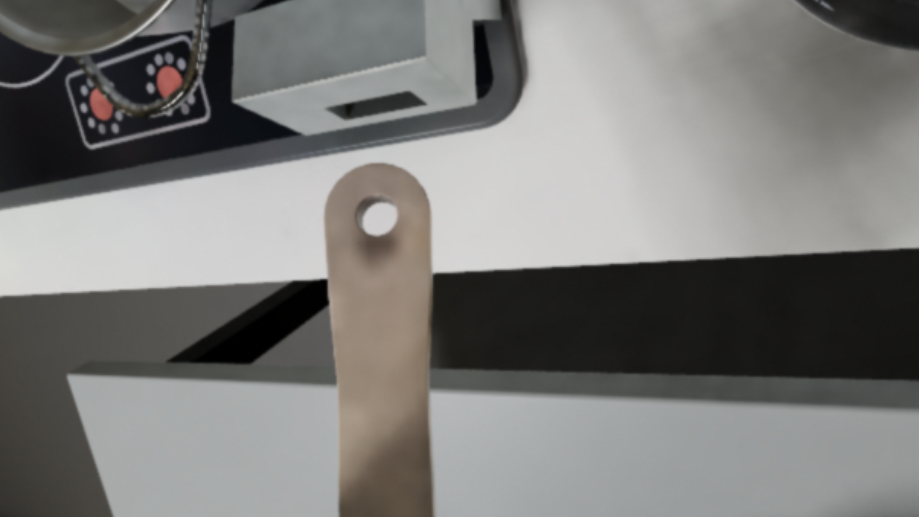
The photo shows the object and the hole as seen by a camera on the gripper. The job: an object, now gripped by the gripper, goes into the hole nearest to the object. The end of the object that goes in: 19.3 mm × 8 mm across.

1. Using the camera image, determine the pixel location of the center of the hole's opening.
[375, 106]
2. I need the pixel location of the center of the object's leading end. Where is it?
[378, 167]
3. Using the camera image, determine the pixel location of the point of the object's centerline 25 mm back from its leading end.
[381, 303]
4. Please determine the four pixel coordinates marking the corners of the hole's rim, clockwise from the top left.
[323, 108], [409, 90], [428, 104], [345, 120]
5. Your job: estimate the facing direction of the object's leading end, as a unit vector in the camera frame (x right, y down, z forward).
[-0.03, -0.98, 0.20]
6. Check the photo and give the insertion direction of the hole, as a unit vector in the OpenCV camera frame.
[-0.01, -0.98, 0.21]
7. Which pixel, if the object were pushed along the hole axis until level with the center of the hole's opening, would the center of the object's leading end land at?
[377, 80]
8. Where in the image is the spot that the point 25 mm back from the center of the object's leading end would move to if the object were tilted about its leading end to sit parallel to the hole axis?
[379, 303]
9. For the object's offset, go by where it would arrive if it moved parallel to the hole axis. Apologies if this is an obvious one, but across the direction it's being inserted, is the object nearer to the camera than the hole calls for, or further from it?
nearer
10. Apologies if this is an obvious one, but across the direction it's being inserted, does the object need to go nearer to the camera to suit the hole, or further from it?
further
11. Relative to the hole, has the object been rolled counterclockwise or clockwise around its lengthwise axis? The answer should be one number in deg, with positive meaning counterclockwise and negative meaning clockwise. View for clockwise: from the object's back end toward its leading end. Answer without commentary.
-21
